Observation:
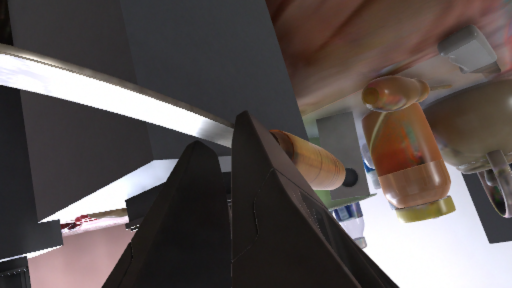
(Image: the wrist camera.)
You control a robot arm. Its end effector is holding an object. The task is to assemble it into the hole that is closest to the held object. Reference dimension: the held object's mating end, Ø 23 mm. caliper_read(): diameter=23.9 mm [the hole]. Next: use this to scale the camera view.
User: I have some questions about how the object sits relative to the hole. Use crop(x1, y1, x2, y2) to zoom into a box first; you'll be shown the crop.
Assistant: crop(280, 130, 380, 230)
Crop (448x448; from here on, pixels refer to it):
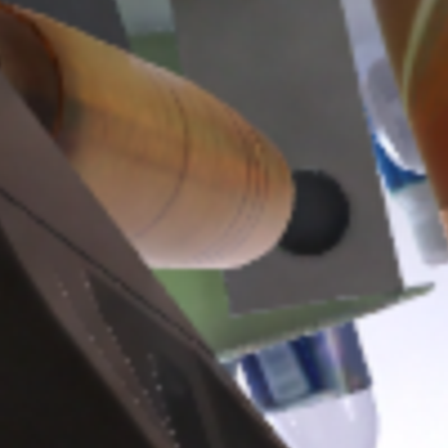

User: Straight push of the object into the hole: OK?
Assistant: Not yet. Swing the object's tail end 10° right and 4° down in the image, pivoting on its leading end. Then guide it straight in.
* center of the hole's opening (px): x=302, y=211
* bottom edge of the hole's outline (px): x=304, y=257
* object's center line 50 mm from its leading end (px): x=94, y=149
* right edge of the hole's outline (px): x=350, y=211
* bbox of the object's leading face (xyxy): [147, 120, 294, 269]
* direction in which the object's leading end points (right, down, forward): [0.47, 0.18, 0.87]
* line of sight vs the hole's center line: 3°
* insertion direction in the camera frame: [0.31, 0.11, 0.94]

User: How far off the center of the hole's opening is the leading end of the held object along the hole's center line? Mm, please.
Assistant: Unclear from nearly end-on: roughly 175 to 217 mm. A look from the side would settle it.
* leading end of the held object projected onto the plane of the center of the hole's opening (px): x=301, y=213
